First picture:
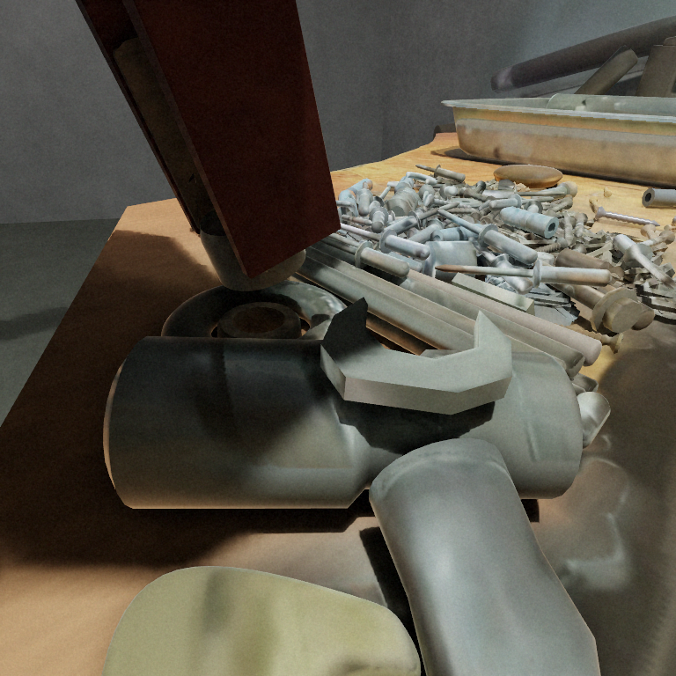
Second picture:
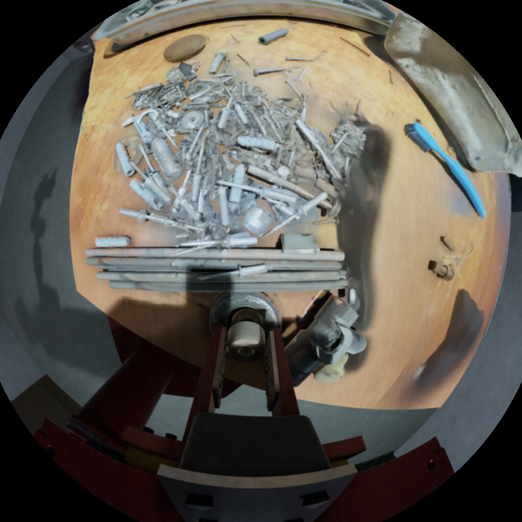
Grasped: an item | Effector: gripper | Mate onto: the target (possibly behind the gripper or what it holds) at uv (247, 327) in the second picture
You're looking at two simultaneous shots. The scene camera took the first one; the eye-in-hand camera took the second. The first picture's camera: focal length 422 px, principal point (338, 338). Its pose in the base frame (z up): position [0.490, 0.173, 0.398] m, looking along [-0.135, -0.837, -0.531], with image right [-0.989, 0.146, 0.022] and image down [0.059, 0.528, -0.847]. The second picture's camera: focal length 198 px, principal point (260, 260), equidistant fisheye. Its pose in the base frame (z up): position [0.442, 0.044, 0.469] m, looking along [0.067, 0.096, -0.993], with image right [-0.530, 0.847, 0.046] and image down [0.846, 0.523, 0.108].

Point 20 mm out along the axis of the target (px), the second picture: (246, 341)
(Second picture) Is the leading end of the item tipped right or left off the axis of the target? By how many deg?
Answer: Left, 1°
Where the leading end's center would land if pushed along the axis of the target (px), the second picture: (247, 324)
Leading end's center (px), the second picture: (246, 334)
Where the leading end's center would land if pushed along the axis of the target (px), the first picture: (266, 316)
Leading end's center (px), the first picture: (262, 263)
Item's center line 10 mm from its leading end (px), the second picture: (246, 346)
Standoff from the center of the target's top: 15.3 mm
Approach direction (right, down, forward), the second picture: [-0.05, -0.11, 0.99]
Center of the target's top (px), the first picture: (259, 319)
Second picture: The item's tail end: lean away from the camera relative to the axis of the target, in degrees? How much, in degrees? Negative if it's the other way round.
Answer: 17
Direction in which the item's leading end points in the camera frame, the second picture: [-0.04, -0.39, 0.92]
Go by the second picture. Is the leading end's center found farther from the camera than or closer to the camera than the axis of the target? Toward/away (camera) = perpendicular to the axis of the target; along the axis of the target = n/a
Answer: Closer
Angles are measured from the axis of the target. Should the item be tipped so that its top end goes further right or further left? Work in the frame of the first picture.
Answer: right
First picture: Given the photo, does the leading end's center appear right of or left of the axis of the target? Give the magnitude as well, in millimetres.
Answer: Right, 2.0 mm
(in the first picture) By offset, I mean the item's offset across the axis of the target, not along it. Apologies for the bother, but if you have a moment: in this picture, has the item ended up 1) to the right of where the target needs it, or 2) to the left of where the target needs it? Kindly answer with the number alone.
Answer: 1
